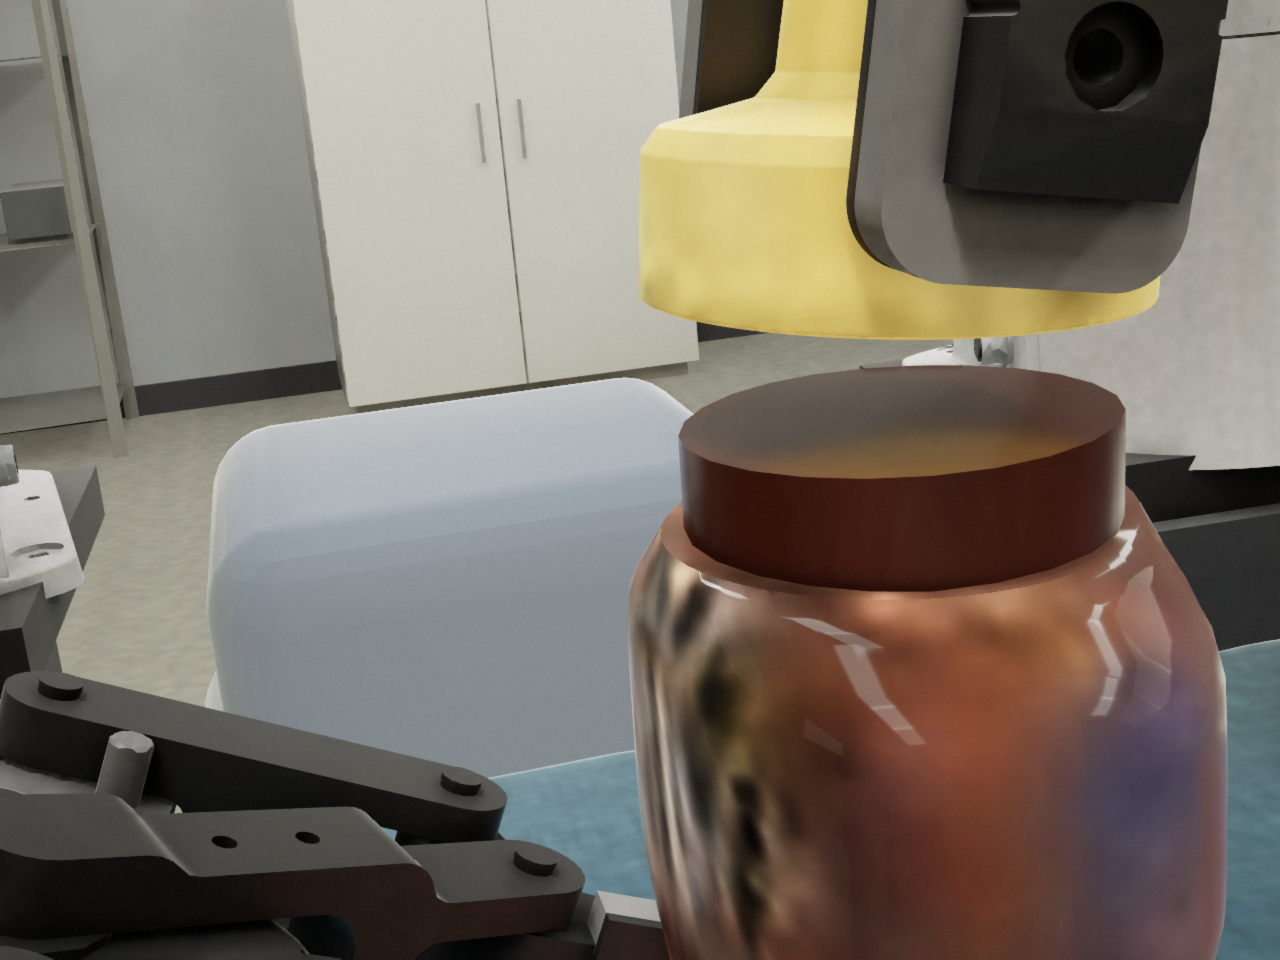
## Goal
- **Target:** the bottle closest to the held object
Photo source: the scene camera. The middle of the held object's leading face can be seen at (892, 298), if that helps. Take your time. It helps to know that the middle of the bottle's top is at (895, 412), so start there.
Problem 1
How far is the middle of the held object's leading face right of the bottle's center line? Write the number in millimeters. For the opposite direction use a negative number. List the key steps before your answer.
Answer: Lower end at (892, 298), bottle at (895, 412)
Gap along the axis ≈ 9.6 mm
Pushed straight on, it lands at (897, 411)
Its miss has a component of 2.6 px right
Scale that way ≈ 12.07 px/mm
Offset = 2.6 / 12.07 = 0.2 mm
=> 0.2
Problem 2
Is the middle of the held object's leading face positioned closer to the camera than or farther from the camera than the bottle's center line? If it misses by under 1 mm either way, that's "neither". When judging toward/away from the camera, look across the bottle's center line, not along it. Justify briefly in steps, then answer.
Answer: Lower end at (892, 298), bottle at (895, 412)
Gap along the axis ≈ 9.6 mm
Pushed straight on, it lands at (897, 411)
Its miss has a component of 1.3 px farther from the camera
Scale that way ≈ 2.84 px/mm
Offset = 1.3 / 2.84 = 0.5 mm
=> neither
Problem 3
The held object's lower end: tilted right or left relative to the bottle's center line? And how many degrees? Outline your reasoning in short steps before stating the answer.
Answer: Lower end at (892, 298)
10 mm back along its center line: (892, 175)
If it were straight, that would be at (886, 176)
The difference has a component of 6.1 px right
At about 12.53 px/mm, that's 6.1 / 12.53 = 0.5 mm
Its tail end leans asin(0.5 / 10) = 3° that way, so its lower end points left
=> Left, 3°
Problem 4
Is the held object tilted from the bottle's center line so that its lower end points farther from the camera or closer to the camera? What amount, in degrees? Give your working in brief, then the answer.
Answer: If it were straight, the held object would be seen about 80° from end-on
It's seen about 80° from end-on
Its tail end leans 80 - 80 = 0°
=> 0°
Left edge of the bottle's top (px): (677, 424)
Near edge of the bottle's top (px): (898, 472)
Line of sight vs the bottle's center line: 76°
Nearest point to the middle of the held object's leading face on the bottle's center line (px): (889, 299)
